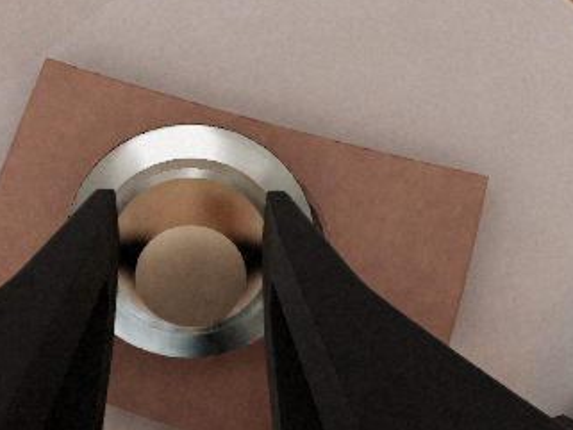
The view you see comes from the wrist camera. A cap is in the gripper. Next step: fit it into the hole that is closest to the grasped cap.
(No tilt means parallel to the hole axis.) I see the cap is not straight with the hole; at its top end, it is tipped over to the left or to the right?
It is tipped to the right.
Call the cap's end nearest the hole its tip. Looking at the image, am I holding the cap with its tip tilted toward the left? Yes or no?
Yes
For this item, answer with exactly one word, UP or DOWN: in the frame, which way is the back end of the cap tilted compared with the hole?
DOWN
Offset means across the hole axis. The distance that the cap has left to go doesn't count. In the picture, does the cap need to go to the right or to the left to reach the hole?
It needs to go to the right.
